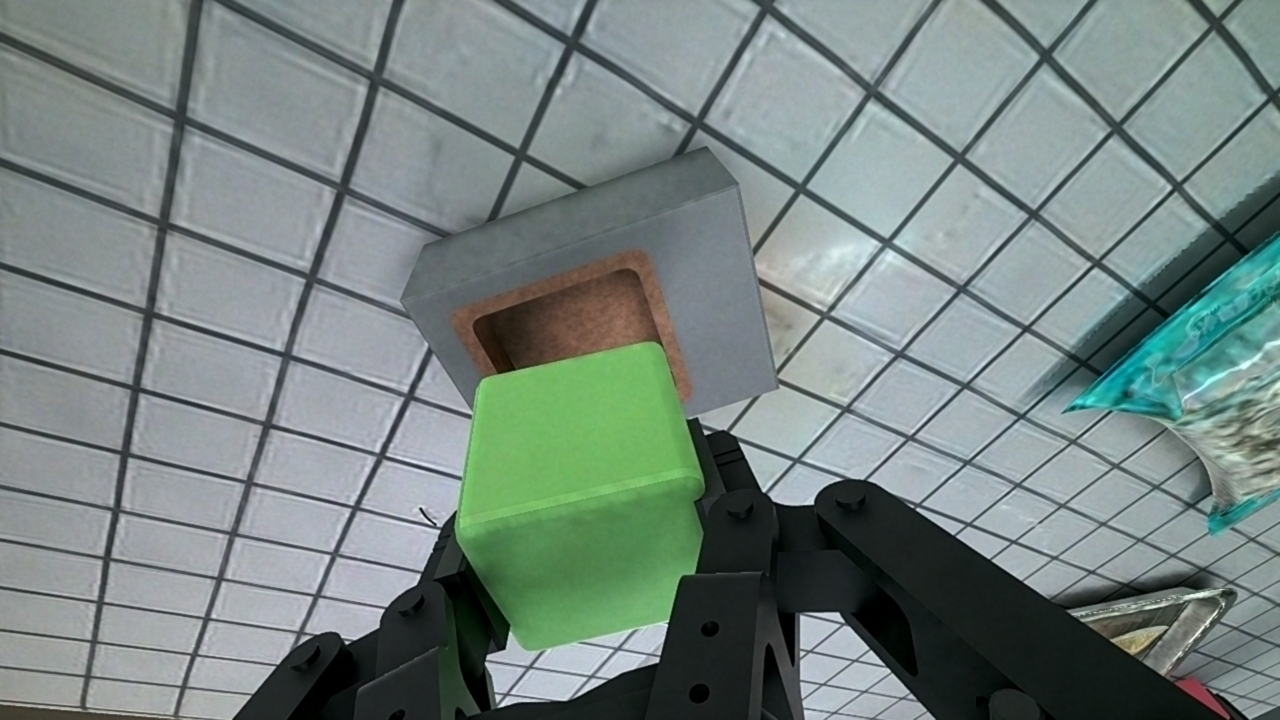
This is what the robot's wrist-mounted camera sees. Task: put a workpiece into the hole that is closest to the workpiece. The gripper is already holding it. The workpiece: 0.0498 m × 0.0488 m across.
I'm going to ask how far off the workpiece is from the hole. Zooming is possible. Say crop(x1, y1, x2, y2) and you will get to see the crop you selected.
crop(300, 120, 820, 640)
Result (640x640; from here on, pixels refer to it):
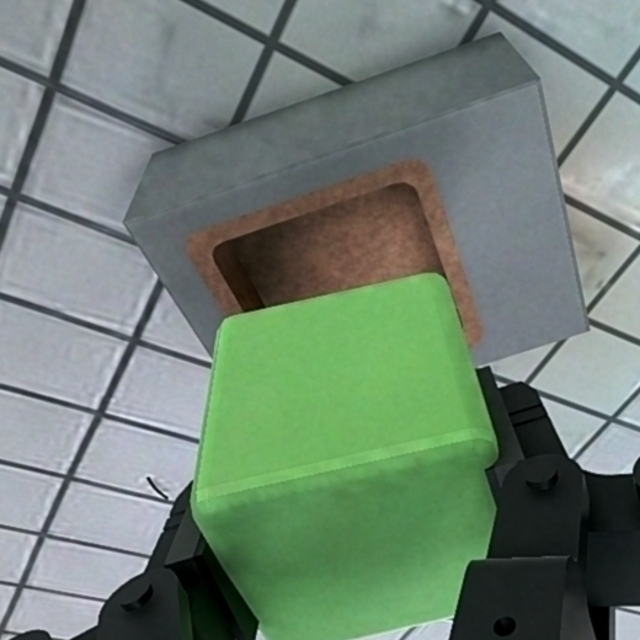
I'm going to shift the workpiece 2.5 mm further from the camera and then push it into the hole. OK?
No. Roll the workpiece 7° anticlockwise, as seen from its back end. Then make that move, and guide it straight in.
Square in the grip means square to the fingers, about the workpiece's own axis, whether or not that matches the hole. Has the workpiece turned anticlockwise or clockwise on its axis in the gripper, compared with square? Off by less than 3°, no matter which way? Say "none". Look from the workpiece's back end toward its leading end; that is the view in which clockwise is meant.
Clockwise
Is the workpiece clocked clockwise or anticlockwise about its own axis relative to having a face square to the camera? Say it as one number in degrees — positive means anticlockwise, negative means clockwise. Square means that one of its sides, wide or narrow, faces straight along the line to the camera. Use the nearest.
9
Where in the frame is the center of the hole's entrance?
(345, 294)
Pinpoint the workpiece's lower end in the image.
(354, 371)
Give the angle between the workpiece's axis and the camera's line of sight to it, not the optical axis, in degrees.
41
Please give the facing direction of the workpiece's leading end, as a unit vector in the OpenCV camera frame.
[-0.14, -0.57, 0.81]
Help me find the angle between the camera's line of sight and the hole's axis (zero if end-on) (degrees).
35
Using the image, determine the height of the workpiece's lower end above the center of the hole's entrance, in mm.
34.8
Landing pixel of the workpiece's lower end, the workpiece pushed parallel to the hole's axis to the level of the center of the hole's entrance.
(347, 287)
